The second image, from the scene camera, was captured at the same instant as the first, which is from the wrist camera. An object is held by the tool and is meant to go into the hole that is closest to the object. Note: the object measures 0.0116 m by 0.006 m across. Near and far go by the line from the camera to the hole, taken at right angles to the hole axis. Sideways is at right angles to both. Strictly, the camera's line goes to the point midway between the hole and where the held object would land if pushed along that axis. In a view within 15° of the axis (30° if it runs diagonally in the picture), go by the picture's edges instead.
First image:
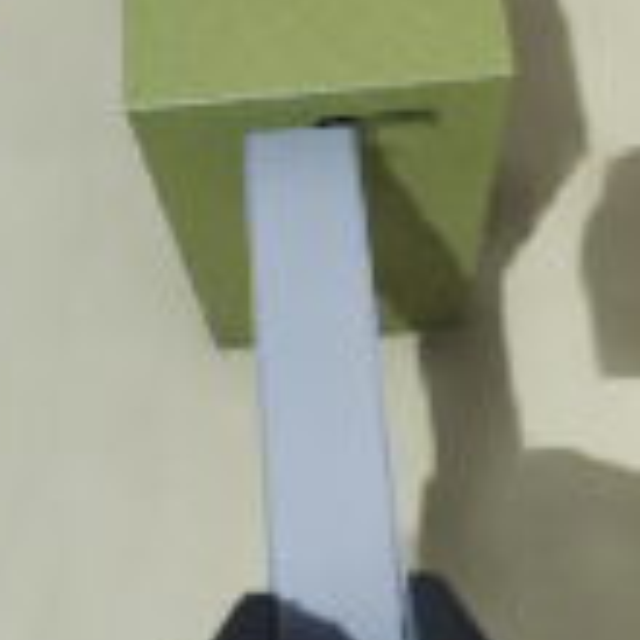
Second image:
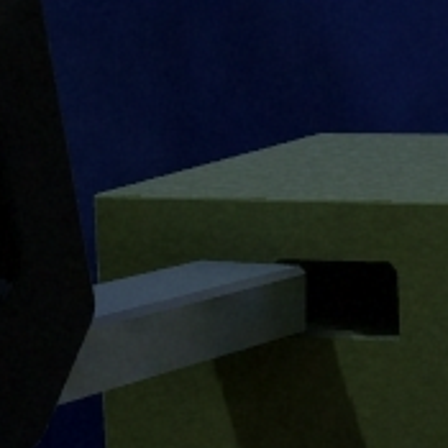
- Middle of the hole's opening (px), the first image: [378, 130]
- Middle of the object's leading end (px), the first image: [300, 144]
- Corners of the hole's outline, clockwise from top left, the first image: [315, 119], [441, 107], [438, 140], [318, 151]
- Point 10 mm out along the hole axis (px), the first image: [388, 217]
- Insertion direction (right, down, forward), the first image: [-0.07, -0.90, 0.43]
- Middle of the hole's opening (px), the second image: [334, 299]
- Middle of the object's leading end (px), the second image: [249, 294]
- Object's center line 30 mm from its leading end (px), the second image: [91, 336]
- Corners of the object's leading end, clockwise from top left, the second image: [194, 260], [305, 266], [305, 330], [194, 323]
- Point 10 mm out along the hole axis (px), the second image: [288, 317]
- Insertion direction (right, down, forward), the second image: [0.38, -0.10, 0.92]
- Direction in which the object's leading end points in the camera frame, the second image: [0.38, -0.06, 0.92]
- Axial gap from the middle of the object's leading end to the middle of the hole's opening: 1.0 mm
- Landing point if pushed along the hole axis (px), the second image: [254, 293]
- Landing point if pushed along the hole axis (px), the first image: [299, 135]

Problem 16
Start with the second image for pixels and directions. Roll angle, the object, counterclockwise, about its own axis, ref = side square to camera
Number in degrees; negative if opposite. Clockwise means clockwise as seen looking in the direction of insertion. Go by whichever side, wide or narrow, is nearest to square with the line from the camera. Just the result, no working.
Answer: -16

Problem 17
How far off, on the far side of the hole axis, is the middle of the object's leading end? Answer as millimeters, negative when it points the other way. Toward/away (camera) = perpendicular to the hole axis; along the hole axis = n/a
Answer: 7.6

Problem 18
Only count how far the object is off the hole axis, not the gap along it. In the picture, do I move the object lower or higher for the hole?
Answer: Move it lower in the picture.

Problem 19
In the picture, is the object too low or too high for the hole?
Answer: It's too high in the picture.

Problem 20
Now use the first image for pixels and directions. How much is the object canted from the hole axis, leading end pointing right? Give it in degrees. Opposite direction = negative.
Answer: 0
